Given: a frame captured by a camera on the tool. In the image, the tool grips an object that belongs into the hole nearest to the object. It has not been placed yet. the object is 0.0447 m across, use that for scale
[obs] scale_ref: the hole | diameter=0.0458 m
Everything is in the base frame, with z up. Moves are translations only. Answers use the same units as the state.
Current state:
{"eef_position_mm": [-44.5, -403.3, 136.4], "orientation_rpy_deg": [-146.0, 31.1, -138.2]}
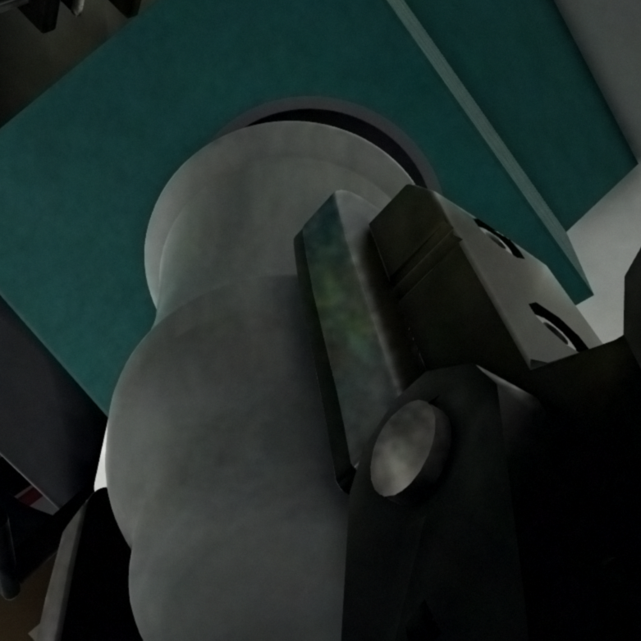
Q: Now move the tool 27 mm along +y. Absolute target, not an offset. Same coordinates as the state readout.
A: [-44.5, -376.3, 136.4]
